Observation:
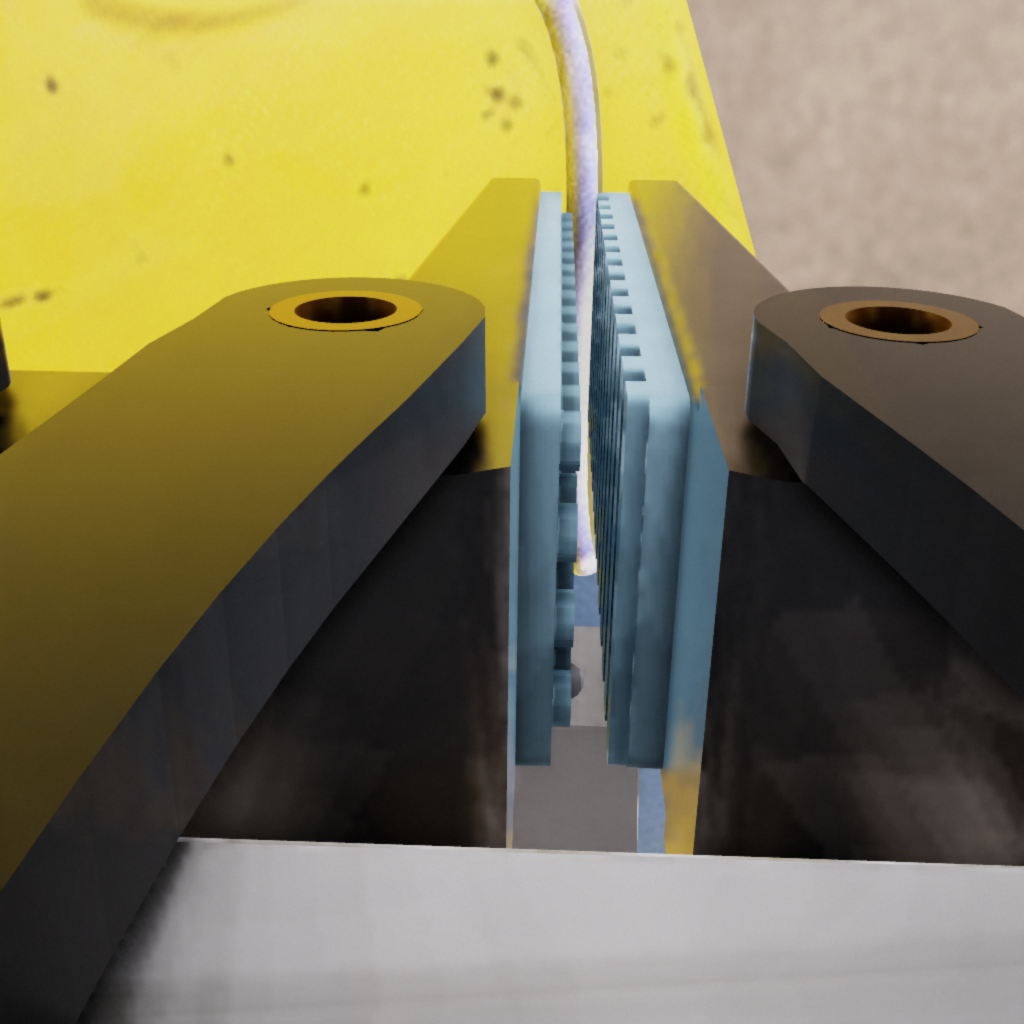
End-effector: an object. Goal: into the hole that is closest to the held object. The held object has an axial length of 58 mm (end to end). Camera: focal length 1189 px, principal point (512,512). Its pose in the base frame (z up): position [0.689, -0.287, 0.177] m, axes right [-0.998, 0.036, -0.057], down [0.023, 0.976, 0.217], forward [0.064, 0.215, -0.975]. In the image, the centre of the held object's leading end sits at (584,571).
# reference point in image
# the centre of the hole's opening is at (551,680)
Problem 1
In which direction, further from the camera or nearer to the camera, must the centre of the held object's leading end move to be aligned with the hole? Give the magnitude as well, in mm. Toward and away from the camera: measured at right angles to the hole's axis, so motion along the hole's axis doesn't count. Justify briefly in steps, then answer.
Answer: Leading end at (584,571), hole at (551,680)
Gap along the axis ≈ 20.3 mm
Pushed straight in, it lands at (588,704)
Its miss has a component of 24.8 px nearer to the camera
Scale that way ≈ 6.08 px/mm
Offset = 24.8 / 6.08 = 4.1 mm
=> Further, 4.1 mm
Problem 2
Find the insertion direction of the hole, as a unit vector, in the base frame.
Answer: [0.00, 0.91, -0.41]
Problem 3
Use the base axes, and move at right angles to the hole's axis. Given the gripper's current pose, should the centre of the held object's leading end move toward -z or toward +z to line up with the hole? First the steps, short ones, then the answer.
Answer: Move to the right ≈ -4.3 mm, along [-1.00, -0.01, -0.02]
Move further from the camera ≈ 4.1 mm, along [0.03, -0.41, -0.91]
z: -4.3 × -0.02 + 4.1 × -0.91 = -3.6 mm
=> -z
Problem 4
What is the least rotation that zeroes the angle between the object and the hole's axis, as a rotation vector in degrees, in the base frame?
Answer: [-12, 0, 1]
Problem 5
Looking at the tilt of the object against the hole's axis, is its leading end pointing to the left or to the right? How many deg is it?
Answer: Left, 1°
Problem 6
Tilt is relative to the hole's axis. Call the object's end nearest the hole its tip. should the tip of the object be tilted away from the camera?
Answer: yes
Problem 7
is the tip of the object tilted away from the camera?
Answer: no
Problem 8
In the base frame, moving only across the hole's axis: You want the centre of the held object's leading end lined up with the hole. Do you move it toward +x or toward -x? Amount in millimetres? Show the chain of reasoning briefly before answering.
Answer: Move to the right ≈ -4.3 mm, along [-1.00, -0.01, -0.02]
Move further from the camera ≈ 4.1 mm, along [0.03, -0.41, -0.91]
x: -4.3 × -1.0 + 4.1 × 0.03 = 4.4 mm
=> +x, 4.4 mm
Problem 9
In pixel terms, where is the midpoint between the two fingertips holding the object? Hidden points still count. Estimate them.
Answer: (580,310)
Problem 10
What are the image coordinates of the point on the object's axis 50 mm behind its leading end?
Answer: (578,77)
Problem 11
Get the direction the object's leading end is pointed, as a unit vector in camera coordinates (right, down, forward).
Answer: [0.04, 0.90, 0.42]
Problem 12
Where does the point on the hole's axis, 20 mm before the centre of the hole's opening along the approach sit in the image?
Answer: (544,551)
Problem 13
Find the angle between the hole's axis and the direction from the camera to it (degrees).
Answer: 45°
